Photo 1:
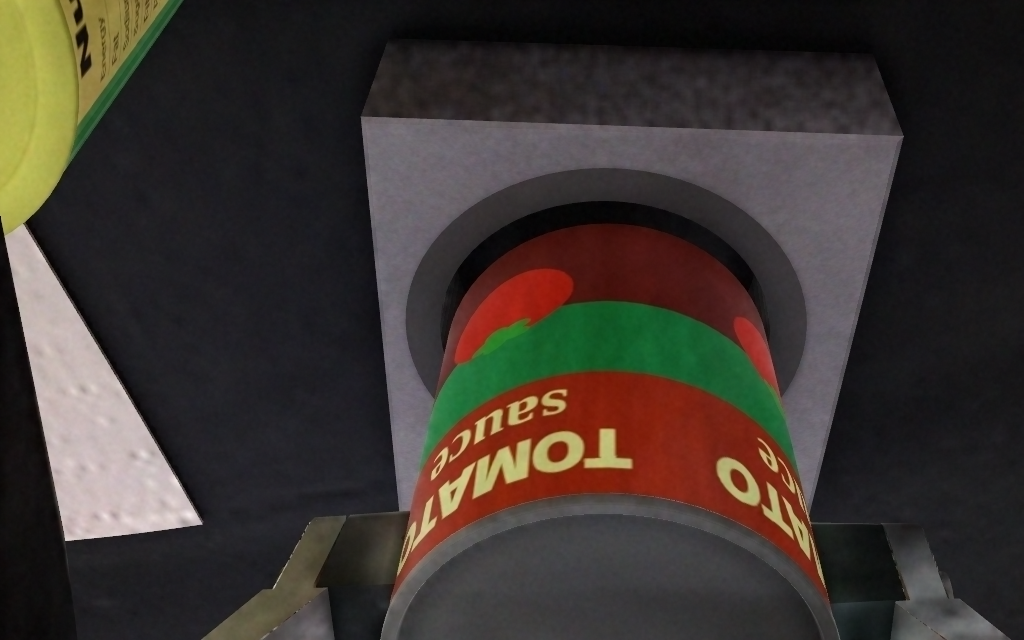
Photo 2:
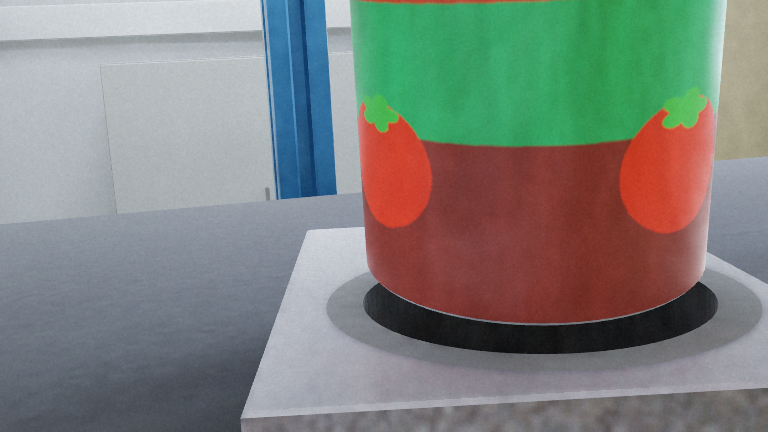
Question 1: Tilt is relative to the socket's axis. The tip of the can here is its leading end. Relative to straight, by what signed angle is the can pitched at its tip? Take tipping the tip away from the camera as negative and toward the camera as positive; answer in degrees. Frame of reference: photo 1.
-9°

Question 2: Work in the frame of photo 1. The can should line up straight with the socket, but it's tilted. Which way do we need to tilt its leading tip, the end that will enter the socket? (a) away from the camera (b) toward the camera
b

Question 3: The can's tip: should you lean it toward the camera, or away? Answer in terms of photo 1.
toward
